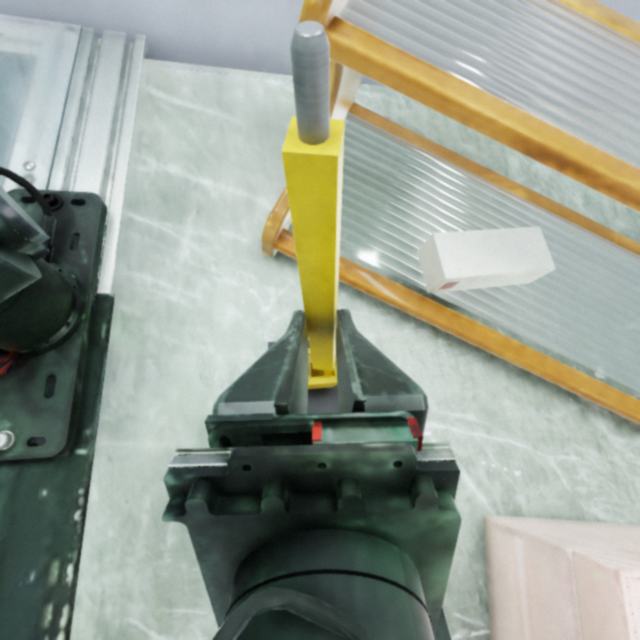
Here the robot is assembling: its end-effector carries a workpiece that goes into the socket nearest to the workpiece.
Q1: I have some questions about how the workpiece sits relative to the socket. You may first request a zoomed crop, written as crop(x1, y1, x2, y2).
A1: crop(280, 300, 380, 400)
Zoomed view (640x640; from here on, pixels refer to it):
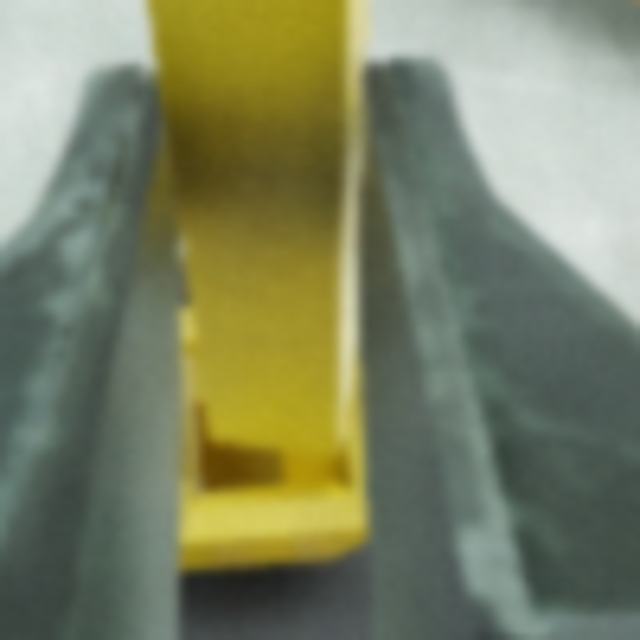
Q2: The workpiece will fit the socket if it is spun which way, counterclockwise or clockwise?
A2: counterclockwise
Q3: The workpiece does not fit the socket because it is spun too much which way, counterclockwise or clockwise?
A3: clockwise
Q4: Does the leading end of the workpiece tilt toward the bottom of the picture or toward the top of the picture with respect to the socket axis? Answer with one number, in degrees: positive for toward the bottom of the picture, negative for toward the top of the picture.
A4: 9
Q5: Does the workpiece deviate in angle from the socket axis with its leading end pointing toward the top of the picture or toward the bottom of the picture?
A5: Down
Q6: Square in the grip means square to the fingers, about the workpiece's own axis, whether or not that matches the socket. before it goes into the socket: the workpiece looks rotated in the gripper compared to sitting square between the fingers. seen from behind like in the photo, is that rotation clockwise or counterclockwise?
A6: clockwise
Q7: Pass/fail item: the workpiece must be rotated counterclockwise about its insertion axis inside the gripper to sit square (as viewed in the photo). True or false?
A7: True
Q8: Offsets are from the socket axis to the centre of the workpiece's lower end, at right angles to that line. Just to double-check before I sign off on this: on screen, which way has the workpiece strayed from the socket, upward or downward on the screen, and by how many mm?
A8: Upward, 1.7 mm
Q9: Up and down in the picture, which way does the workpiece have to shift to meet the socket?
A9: Down
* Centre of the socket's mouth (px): (264, 417)
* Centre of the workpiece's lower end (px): (284, 396)
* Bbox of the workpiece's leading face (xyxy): [215, 333, 351, 462]
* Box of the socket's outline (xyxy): [182, 337, 347, 500]
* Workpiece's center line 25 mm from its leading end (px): (280, 310)
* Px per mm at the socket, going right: 9.0
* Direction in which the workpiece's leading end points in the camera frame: [0.03, 0.45, 0.89]
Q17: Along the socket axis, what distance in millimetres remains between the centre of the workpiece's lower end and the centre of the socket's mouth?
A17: Can't tell exactly when looking along the axis: probably 0 to 8 mm. A look from the side would help.
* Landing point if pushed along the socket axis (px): (277, 403)
